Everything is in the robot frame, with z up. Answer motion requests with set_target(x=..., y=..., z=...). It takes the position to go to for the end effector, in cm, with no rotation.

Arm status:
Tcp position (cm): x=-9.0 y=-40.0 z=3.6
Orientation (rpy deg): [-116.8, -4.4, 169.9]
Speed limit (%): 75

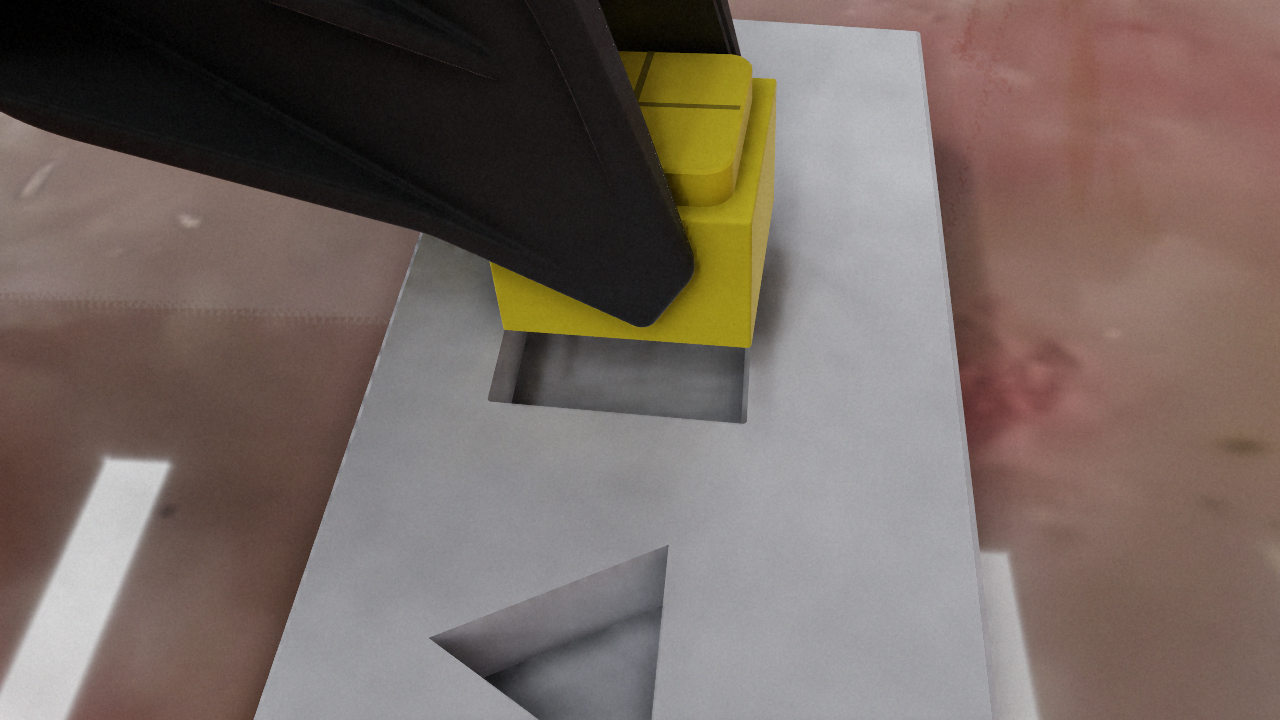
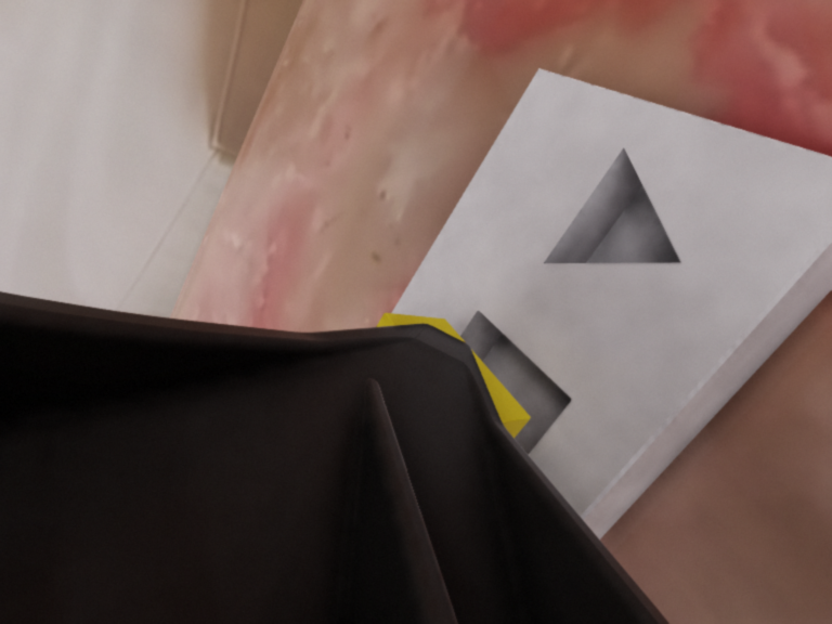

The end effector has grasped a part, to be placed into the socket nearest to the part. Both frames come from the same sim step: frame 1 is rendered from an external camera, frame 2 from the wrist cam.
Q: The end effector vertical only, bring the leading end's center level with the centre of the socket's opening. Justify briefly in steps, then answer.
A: Now at x=-9.0 y=-40.0 z=3.6
Move by x=0.0 y=0.0 z=-0.7
x: -9.0 + 0.0 = -9.0
y: -40.0 + 0.0 = -40.0
z: 3.6 - 0.7 = 2.9
So: set_target(x=-9.0, y=-40.0, z=2.9)
